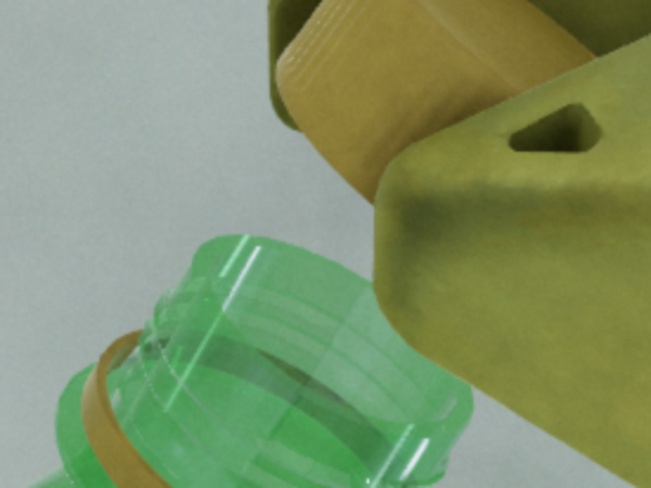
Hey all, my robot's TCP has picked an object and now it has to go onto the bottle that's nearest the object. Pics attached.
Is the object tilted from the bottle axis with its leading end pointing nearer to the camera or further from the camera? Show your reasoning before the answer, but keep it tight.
If it were straight, the object would be seen about 71° from end-on
It's seen about 73° from end-on
Its tail end leans 73 - 71 = 2° further from the camera, so its leading end points nearer to the camera
So: Nearer
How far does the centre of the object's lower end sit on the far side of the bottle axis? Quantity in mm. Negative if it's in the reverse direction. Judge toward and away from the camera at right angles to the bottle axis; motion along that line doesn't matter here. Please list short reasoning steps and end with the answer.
Leading end at (433, 175), bottle at (336, 332)
Gap along the axis ≈ 12.2 mm
Pushed straight on, it lands at (358, 297)
Its miss has a component of 41.6 px further from the camera
Scale that way ≈ 5.06 px/mm
Offset = 41.6 / 5.06 = 8.2 mm
So: +8.2
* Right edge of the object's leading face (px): (584, 291)
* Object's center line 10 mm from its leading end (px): (510, 76)
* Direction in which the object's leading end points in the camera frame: [-0.58, 0.71, 0.40]
